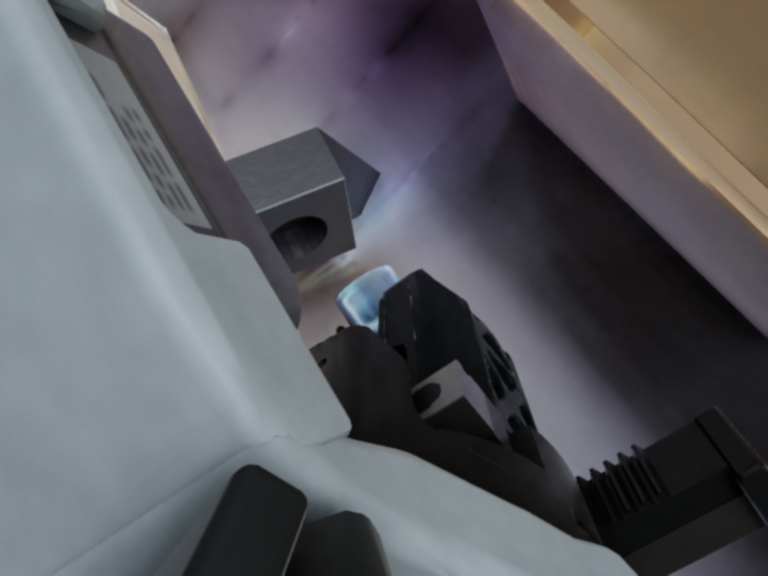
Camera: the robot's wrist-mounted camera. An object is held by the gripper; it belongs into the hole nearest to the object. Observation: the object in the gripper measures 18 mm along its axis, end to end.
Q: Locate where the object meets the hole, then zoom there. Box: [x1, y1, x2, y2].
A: [190, 60, 460, 330]
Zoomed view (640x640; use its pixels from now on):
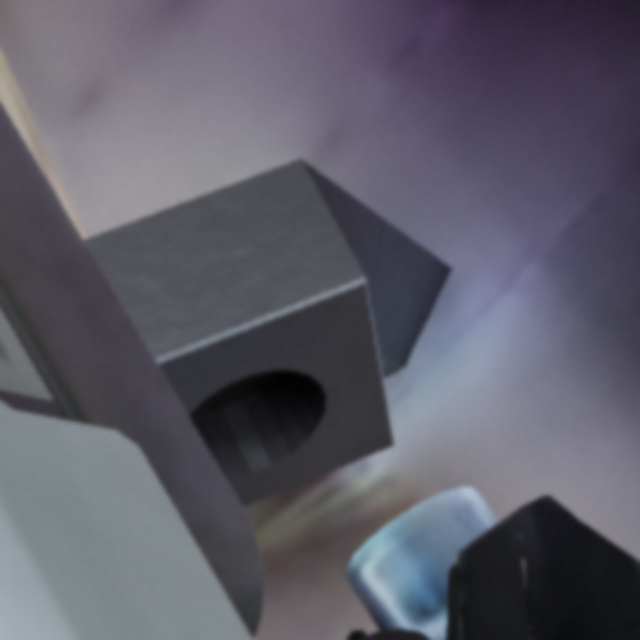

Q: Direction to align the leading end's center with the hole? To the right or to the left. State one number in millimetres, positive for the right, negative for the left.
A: -10.7

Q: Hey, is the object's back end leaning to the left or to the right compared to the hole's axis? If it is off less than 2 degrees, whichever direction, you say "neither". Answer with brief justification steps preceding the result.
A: Leading end at (410, 535)
10 mm back along its center line: (461, 608)
If it were straight, that would be at (448, 608)
The difference has a component of 12.8 px to the right
At about 9.37 px/mm, that's 12.8 / 9.37 = 1.4 mm
Its back end leans asin(1.4 / 10) = 8° that way, so its leading end points to the left
Final answer: Right

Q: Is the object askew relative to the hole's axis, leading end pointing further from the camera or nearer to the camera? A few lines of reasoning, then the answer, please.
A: If it were straight, the object would be seen about 61° from end-on
It's seen about 73° from end-on
Its back end leans 73 - 61 = 12° further from the camera, so its leading end points nearer to the camera
Final answer: Nearer

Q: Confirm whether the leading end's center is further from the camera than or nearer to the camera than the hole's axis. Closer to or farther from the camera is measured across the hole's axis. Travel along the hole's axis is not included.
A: Nearer
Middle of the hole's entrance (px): (251, 426)
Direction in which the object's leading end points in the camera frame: [-0.56, -0.78, 0.28]
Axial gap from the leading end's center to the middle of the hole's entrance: 25.7 mm
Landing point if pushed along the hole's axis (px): (323, 364)
